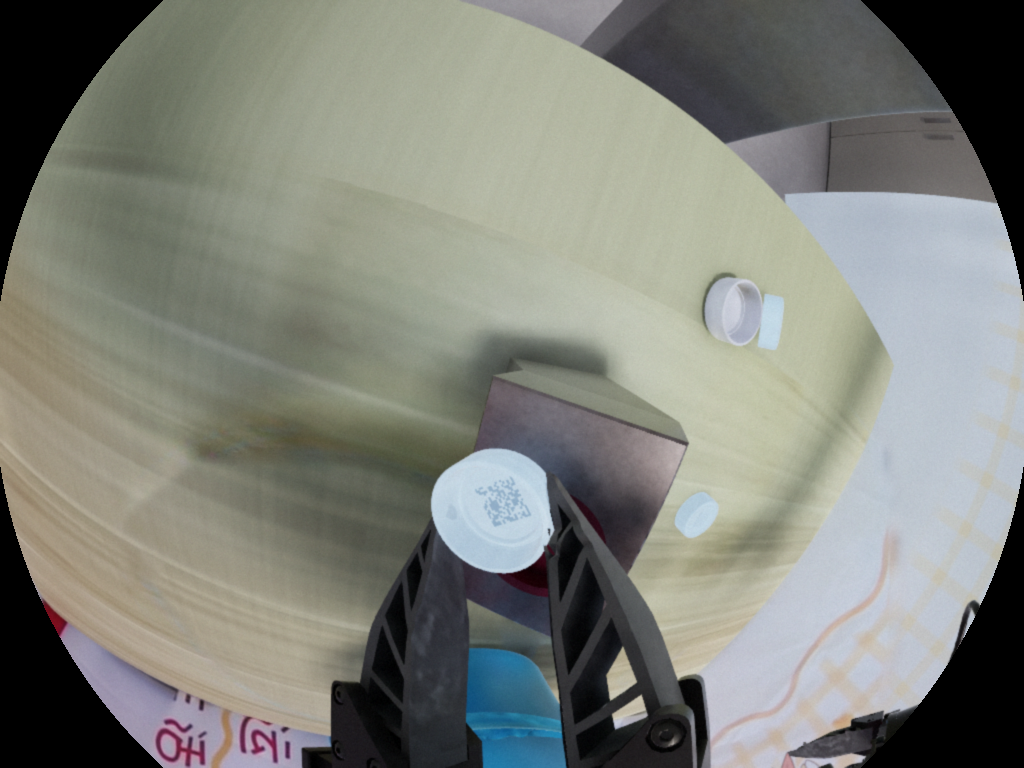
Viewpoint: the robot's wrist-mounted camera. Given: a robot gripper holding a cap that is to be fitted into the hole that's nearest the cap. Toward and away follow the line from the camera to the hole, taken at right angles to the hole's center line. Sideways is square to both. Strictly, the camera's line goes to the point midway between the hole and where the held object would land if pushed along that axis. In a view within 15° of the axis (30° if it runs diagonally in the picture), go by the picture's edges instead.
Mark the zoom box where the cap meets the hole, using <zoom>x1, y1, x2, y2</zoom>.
<zoom>290, 340, 640, 690</zoom>
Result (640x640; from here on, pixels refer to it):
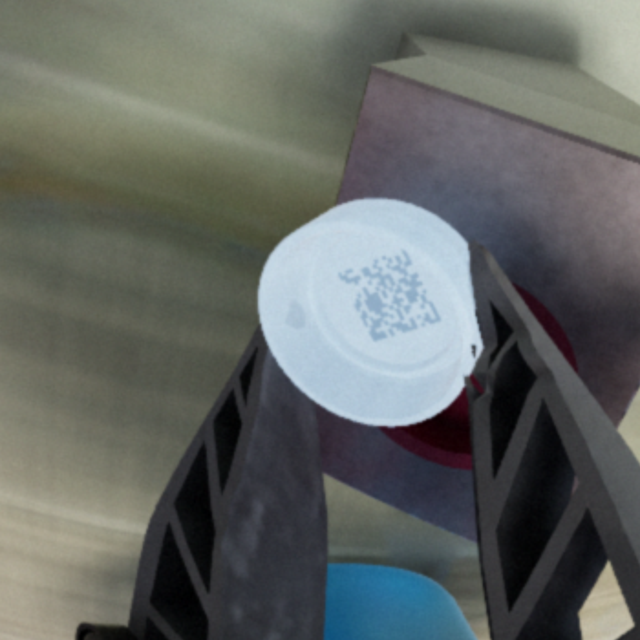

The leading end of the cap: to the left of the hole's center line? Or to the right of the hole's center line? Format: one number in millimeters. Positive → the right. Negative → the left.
-17

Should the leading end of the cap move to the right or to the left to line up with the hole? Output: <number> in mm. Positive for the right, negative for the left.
17

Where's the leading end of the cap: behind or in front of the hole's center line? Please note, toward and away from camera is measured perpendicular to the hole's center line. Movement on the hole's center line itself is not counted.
In front
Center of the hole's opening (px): [455, 375]
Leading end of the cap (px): [391, 295]
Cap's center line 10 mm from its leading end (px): [365, 323]
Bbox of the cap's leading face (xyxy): [299, 195, 493, 383]
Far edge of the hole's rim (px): [407, 433]
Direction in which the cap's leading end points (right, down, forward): [0.35, -0.11, 0.93]
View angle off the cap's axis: 33°
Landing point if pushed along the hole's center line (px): [421, 264]
